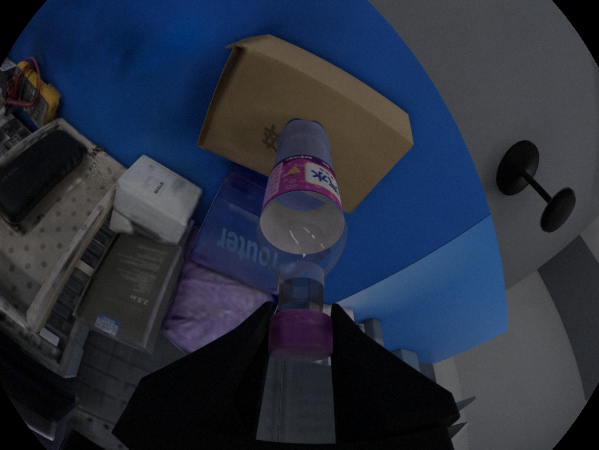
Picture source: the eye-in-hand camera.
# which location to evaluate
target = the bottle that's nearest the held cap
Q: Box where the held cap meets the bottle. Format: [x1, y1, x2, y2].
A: [240, 270, 340, 370]
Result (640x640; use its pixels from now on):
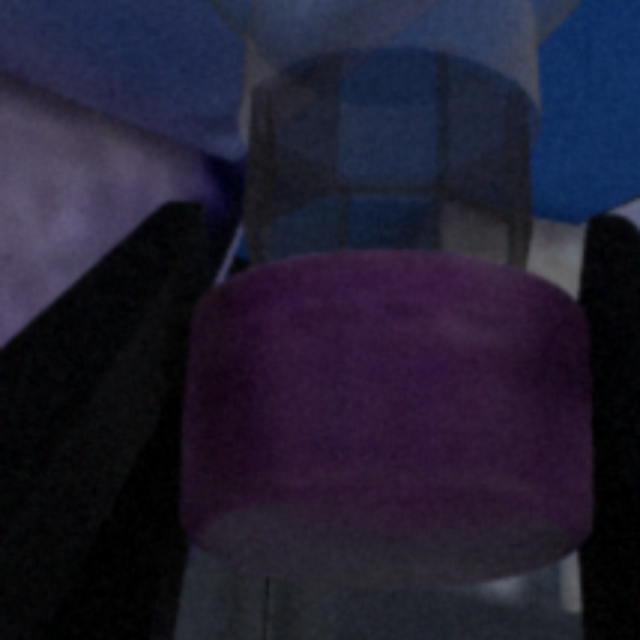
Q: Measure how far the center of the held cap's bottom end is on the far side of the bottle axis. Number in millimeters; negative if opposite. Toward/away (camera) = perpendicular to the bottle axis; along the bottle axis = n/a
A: -5.2
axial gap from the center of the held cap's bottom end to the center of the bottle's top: 9.5 mm
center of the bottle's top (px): (388, 253)
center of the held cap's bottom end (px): (388, 334)
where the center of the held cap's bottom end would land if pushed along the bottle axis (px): (390, 224)
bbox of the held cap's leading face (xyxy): [189, 246, 589, 403]
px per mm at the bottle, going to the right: 12.3
